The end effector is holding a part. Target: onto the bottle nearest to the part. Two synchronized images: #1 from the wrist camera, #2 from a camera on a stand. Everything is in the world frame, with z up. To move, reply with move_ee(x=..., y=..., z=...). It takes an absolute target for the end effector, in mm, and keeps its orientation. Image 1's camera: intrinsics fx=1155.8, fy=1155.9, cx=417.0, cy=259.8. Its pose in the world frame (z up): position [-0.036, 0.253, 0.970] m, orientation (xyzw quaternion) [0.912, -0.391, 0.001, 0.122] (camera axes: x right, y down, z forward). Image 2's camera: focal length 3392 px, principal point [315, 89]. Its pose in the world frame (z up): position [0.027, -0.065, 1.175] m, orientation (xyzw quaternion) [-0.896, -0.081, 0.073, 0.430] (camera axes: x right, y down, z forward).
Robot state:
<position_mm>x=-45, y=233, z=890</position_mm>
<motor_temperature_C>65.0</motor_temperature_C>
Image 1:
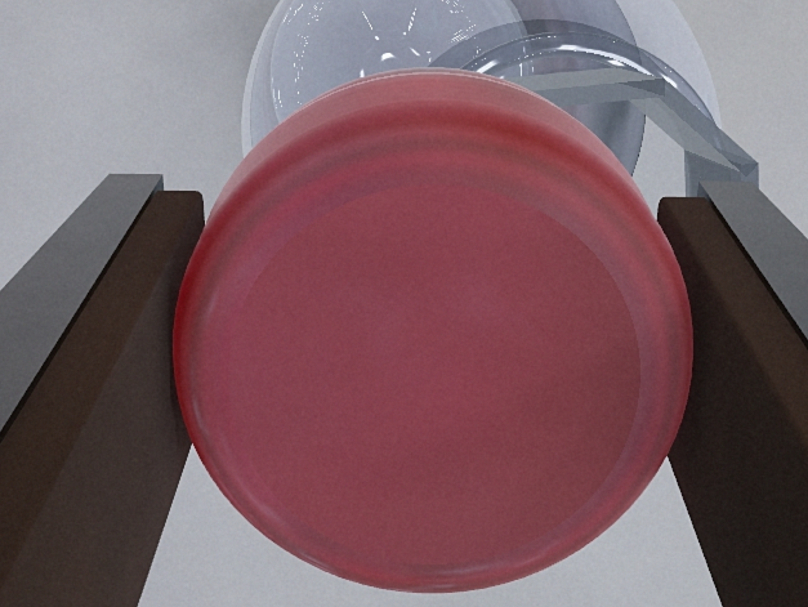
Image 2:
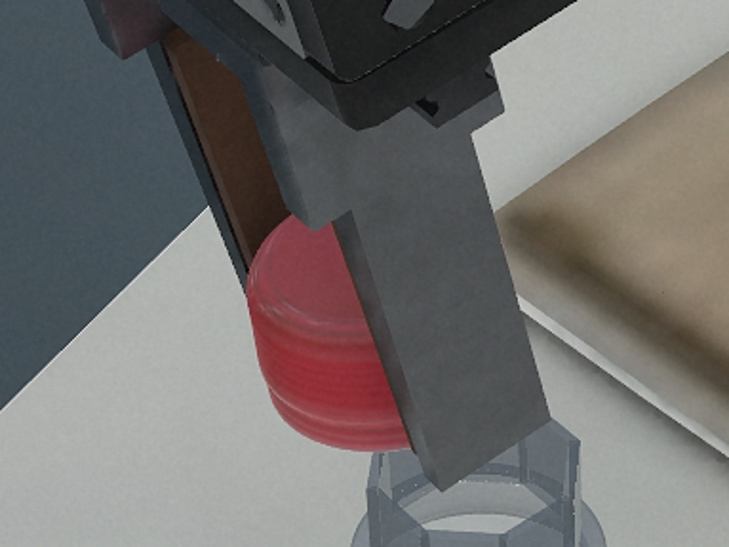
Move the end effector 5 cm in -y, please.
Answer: move_ee(x=-45, y=183, z=890)
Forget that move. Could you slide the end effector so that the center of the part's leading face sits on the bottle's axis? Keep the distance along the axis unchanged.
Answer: move_ee(x=-34, y=223, z=890)
